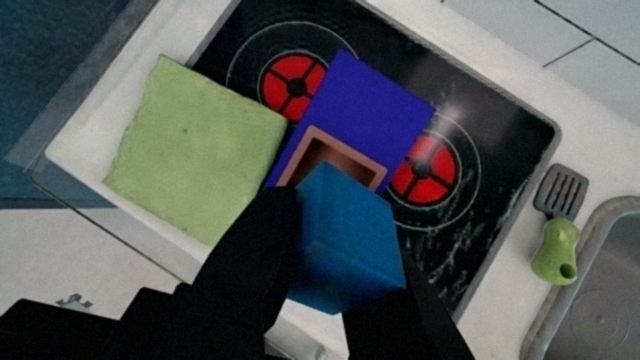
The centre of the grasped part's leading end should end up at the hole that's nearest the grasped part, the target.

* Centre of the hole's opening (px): (326, 186)
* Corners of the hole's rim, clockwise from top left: (313, 135), (377, 173), (339, 233), (277, 200)
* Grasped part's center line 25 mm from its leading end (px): (326, 271)
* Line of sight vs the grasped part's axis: 48.3°
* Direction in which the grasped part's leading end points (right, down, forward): [0.08, -0.67, 0.74]

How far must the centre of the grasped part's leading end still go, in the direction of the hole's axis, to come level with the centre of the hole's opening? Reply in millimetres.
Can't tell exactly from nearly end-on: probably 18 to 30 mm. A look from the side would settle it.
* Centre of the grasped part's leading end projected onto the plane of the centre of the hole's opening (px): (327, 187)

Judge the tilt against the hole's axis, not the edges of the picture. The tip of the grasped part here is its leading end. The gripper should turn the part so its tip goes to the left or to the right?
So the tip goes to the left.

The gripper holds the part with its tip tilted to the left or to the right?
The tip is tilted to the right.

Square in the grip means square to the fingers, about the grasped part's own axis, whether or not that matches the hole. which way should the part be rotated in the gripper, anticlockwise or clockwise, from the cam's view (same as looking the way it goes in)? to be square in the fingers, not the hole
anticlockwise

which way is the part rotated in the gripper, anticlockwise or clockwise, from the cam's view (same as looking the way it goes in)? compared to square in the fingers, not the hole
clockwise

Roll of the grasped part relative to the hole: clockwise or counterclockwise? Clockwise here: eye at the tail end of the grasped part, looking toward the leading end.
Clockwise

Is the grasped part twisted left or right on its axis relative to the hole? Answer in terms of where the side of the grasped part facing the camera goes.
Right

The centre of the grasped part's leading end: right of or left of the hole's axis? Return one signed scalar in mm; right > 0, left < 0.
0

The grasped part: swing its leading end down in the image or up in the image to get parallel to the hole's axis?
Down

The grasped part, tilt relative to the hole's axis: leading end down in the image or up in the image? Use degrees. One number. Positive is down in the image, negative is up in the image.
-29.4
